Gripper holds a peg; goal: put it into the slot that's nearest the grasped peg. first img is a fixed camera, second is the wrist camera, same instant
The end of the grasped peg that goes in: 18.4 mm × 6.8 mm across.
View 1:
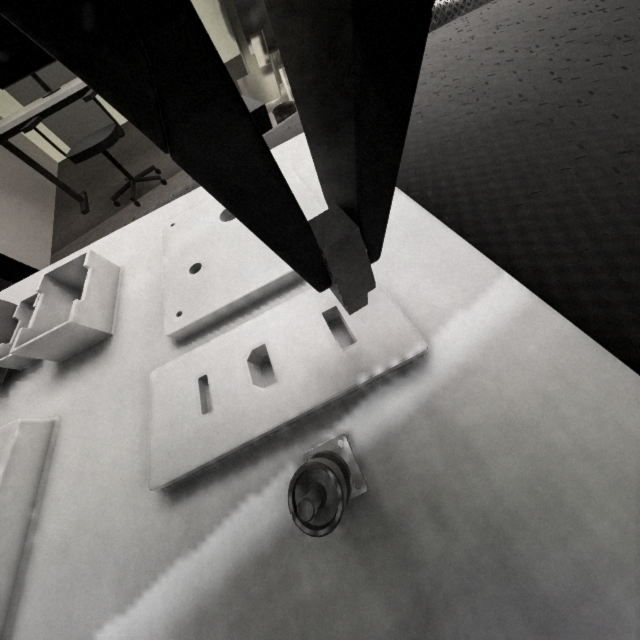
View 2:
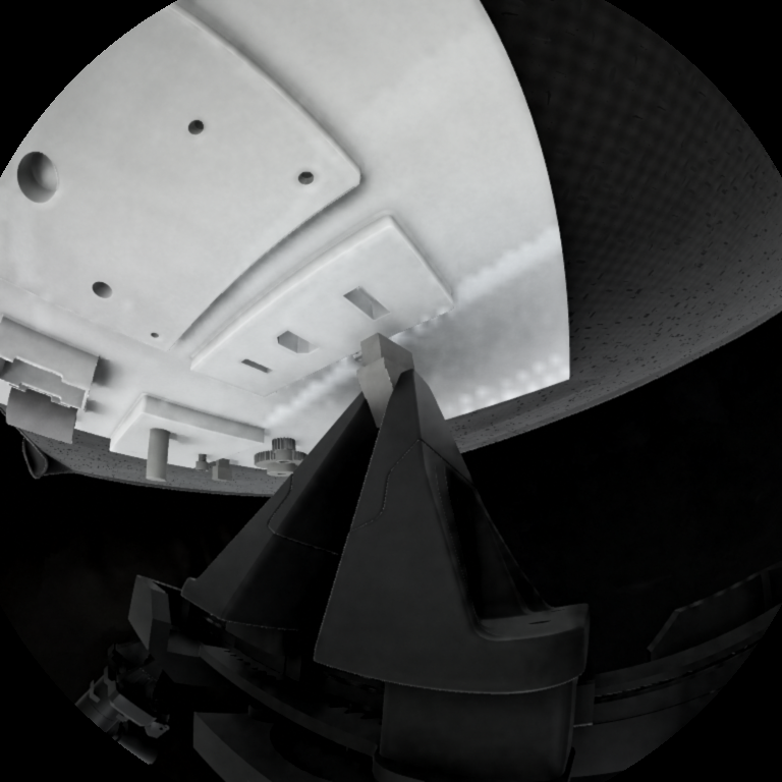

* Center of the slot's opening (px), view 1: [338, 326]
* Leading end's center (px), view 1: [343, 289]
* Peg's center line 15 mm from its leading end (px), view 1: [336, 259]
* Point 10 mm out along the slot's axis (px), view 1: [334, 316]
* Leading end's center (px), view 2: [387, 347]
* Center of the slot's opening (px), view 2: [367, 304]
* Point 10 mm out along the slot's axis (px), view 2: [370, 326]
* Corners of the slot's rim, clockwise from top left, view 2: [342, 296], [360, 286], [390, 312], [374, 320]
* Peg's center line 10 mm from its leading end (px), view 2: [391, 375]
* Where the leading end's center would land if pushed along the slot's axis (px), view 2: [379, 296]
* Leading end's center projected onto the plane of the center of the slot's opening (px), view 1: [349, 318]
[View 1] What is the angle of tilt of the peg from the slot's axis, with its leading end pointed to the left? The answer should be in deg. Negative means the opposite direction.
0
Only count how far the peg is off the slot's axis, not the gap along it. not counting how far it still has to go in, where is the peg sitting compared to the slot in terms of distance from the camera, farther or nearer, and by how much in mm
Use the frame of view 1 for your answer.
farther, 2.3 mm
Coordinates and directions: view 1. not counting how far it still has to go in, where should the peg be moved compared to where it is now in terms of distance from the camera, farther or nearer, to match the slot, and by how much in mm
nearer, 2.3 mm
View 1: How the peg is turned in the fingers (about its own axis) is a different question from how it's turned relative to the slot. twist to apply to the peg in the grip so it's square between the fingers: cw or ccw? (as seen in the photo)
cw
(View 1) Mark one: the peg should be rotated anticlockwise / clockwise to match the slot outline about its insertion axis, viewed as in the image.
clockwise
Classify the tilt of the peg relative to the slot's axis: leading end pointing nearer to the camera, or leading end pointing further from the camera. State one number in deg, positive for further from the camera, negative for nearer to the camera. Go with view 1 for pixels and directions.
1
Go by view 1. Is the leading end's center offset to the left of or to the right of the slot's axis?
Right
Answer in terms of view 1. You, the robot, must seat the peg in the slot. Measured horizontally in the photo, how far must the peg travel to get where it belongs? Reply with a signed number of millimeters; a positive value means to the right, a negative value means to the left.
-5.5 mm
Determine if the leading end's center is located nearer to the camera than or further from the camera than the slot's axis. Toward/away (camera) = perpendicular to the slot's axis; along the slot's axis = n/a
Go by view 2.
Nearer
